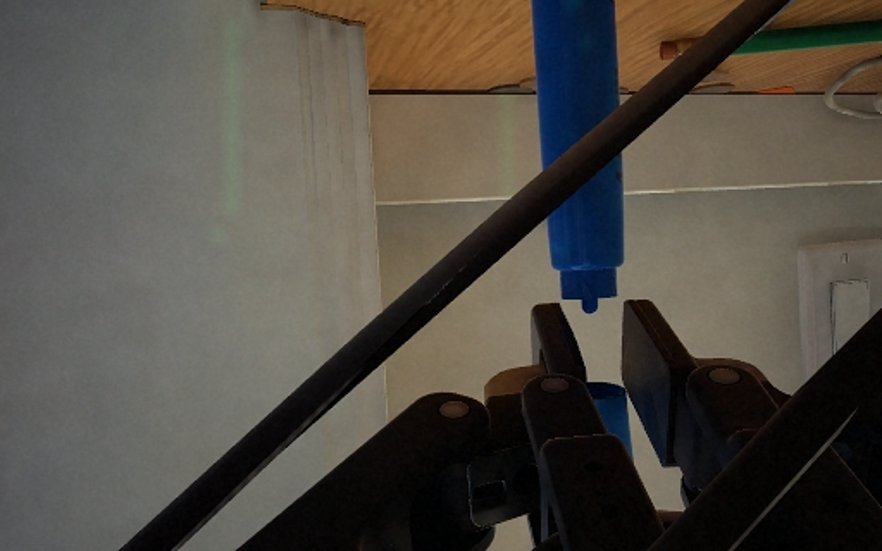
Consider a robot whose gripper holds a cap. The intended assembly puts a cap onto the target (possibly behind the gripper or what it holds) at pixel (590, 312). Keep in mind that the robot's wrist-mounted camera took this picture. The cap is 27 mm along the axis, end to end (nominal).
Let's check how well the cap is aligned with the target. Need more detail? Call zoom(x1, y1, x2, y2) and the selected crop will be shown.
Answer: zoom(510, 260, 690, 440)
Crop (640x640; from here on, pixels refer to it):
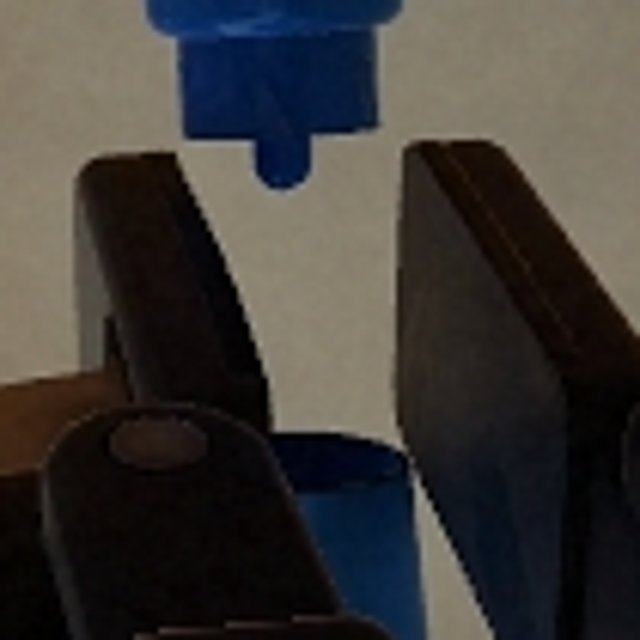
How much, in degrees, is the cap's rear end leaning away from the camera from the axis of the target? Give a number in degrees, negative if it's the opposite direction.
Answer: +5
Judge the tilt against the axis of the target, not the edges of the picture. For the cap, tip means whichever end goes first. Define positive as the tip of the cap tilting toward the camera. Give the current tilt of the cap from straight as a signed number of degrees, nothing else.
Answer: 5
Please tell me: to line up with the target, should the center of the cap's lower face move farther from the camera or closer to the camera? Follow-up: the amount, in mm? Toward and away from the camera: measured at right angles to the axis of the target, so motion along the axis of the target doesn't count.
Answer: Hard to tell from this view: probably between 15.0 mm closer and 4.0 mm farther. I'd look again from closer, or from another side.
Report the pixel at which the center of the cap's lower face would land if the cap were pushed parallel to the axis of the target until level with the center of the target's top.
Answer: (283,175)
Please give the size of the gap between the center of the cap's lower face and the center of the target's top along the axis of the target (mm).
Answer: 18.8
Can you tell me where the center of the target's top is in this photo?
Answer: (284,186)
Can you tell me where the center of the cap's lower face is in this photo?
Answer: (298,458)
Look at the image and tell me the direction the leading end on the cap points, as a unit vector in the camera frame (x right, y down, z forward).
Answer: [-0.05, -0.99, -0.12]
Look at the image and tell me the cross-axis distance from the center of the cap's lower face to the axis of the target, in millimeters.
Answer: 8.2
